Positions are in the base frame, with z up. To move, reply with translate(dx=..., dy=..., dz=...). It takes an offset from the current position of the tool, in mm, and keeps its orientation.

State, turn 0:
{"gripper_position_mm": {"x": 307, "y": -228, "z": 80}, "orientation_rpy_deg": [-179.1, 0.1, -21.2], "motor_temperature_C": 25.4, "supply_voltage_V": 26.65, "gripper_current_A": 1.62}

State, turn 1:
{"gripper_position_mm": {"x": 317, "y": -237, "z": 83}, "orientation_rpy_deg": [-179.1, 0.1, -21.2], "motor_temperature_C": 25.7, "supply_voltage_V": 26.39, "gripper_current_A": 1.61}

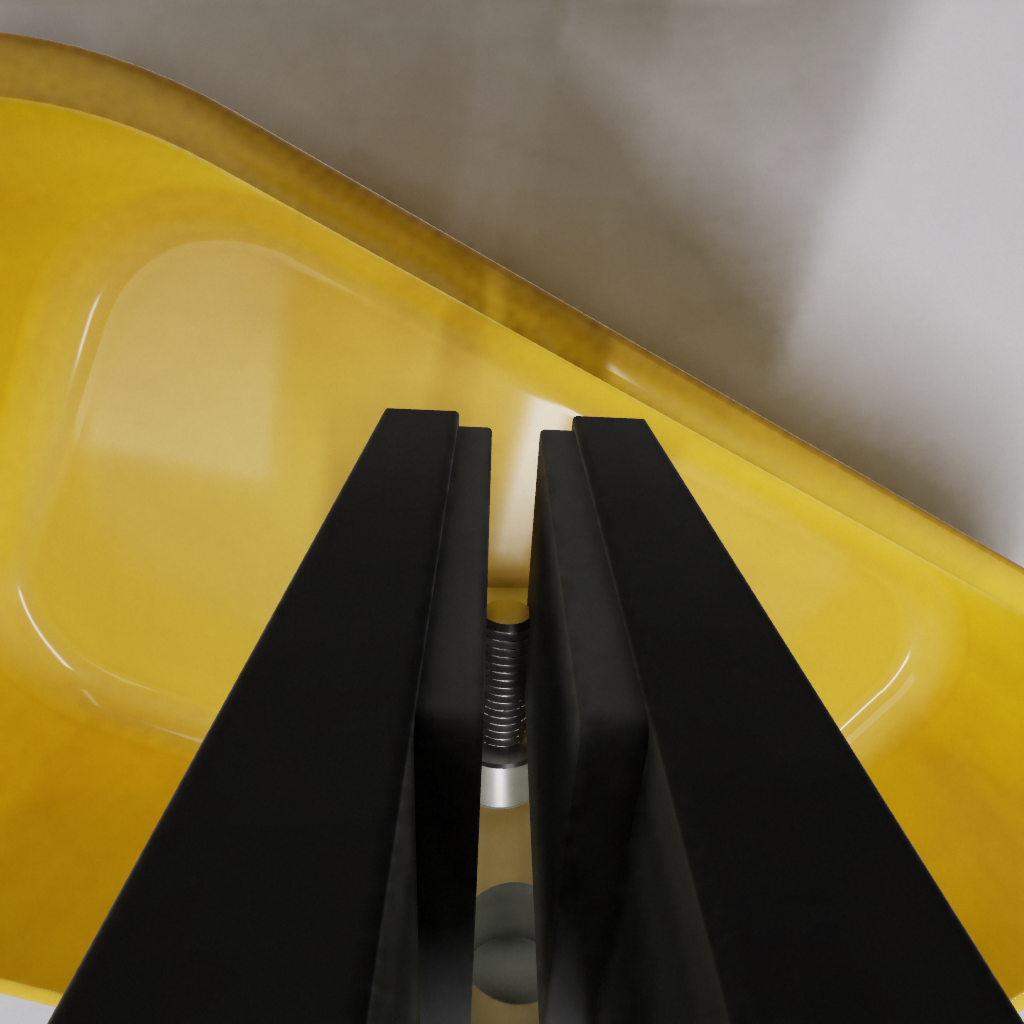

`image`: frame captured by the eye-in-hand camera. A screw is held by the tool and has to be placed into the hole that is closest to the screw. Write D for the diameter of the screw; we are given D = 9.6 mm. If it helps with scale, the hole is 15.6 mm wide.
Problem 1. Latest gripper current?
1.61 A
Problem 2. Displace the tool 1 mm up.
translate(dx=0, dy=0, dz=1)
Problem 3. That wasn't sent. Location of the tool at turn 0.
{"x": 307, "y": -228, "z": 80}
